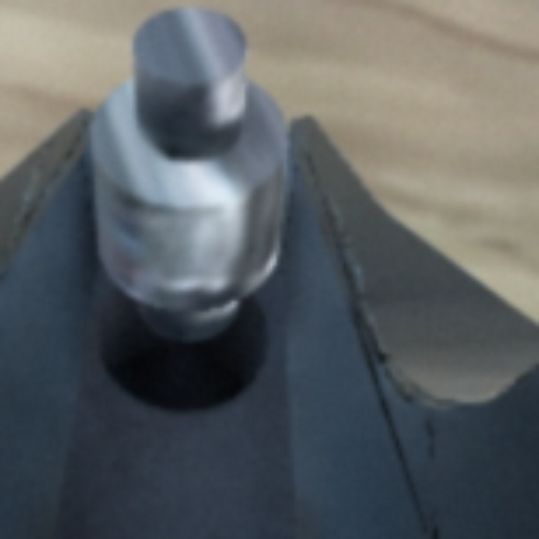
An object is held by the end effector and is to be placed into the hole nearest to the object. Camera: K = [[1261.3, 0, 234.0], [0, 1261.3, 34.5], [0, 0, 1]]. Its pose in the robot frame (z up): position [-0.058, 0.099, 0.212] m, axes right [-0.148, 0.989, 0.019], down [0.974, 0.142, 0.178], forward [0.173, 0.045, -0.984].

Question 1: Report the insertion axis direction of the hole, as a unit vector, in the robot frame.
[0.83, 0.05, -0.55]

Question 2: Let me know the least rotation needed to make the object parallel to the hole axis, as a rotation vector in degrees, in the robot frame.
[-2, 2, -3]

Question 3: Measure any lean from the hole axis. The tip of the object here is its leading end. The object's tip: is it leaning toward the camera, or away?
toward

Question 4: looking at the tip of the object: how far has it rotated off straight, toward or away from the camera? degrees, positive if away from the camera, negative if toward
-2°

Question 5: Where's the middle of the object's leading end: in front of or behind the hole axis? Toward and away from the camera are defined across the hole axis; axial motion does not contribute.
in front

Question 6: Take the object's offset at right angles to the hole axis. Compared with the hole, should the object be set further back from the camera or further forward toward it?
Further back

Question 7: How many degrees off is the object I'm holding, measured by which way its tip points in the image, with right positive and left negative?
4°

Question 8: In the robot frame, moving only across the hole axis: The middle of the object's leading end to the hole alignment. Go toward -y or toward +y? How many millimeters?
-y, 0.3 mm

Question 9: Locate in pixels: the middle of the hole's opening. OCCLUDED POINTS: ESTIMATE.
[182, 332]

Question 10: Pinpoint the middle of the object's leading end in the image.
[188, 299]

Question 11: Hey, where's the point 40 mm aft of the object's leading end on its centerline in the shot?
[189, 66]

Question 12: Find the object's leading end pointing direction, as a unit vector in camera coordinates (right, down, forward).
[-0.03, 0.76, 0.65]

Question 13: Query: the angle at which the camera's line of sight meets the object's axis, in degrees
37 deg

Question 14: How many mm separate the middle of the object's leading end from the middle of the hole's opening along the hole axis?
14.9 mm

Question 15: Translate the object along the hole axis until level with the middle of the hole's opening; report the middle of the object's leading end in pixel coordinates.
[182, 363]

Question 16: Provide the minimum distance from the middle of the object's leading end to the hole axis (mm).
4.8 mm
